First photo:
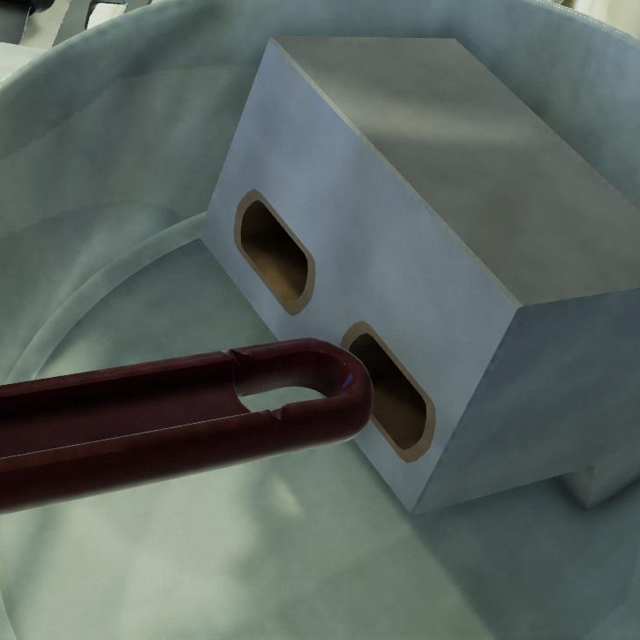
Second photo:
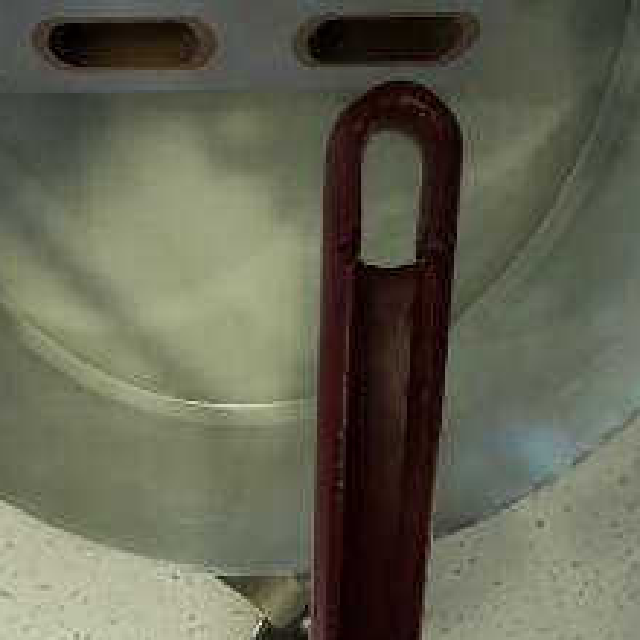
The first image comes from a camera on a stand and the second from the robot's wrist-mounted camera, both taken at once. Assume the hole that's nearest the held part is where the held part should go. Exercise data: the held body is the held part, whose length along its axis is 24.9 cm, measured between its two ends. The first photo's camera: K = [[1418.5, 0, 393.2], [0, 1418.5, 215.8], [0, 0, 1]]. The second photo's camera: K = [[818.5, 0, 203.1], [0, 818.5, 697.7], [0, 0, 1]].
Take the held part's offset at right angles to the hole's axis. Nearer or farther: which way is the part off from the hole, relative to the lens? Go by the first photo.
Nearer
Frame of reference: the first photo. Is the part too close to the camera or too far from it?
Too close
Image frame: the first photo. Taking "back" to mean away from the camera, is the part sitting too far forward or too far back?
too far forward
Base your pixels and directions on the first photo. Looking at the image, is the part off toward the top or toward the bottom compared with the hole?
It's off toward the top of the image.
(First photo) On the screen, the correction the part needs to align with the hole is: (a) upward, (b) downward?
(b) downward
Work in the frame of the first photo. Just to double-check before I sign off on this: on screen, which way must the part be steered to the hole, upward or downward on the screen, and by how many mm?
Downward, 2.1 mm
